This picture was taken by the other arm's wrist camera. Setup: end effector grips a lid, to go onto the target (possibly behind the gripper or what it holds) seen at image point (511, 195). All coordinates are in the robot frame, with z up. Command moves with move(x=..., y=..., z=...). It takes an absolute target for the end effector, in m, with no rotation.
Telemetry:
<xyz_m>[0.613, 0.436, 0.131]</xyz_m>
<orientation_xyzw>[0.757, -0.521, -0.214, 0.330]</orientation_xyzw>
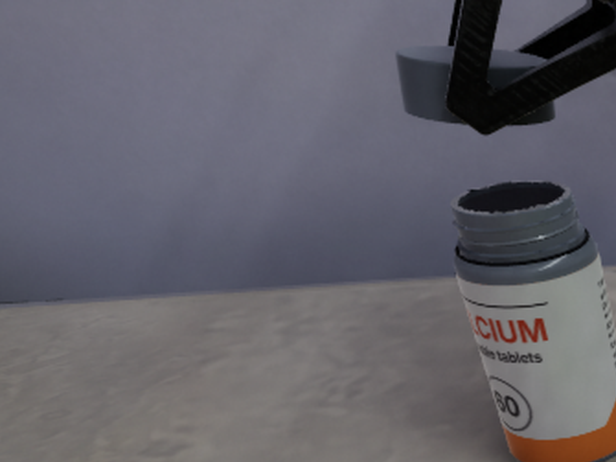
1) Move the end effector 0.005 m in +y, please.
move(x=0.613, y=0.441, z=0.131)
